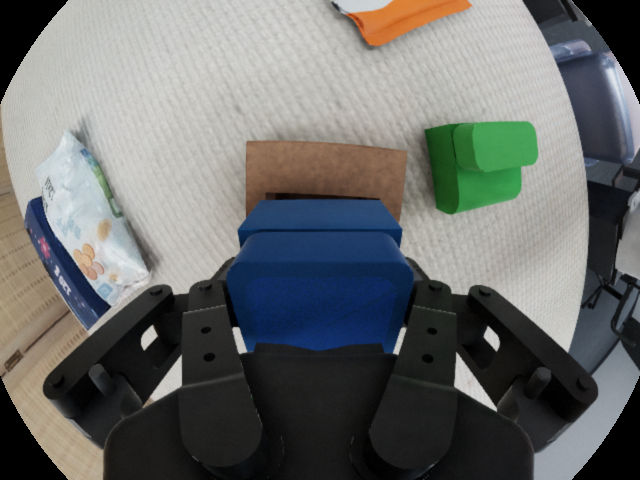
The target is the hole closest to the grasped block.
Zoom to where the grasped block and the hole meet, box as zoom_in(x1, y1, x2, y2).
zoom_in(180, 110, 450, 380)
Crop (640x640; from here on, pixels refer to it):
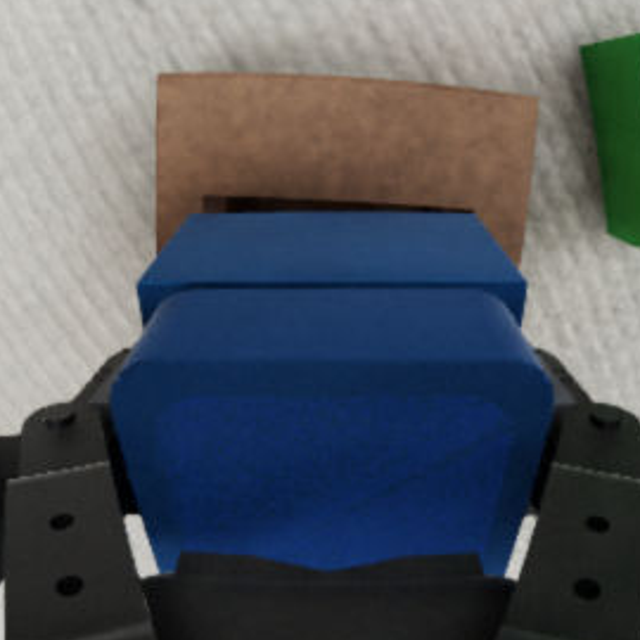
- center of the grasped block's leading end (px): (332, 340)
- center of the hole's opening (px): (332, 330)
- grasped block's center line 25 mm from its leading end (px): (332, 402)
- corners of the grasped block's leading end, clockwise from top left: (188, 214), (475, 213), (449, 440), (216, 441)
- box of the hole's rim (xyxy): [202, 195, 474, 443]
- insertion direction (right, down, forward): [-0.02, -0.33, 0.95]
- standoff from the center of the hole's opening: 0.73 cm
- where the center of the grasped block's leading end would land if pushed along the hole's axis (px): (331, 329)

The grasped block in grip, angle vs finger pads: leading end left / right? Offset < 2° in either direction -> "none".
none

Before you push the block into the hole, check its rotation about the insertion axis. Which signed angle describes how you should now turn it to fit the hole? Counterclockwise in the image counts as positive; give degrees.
-3.5°

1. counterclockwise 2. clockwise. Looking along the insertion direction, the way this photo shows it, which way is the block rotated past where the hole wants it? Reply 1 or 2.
1

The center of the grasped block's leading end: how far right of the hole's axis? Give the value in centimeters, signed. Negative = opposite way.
0.00

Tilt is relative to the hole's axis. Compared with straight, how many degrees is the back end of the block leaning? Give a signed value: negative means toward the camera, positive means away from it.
+7.3°
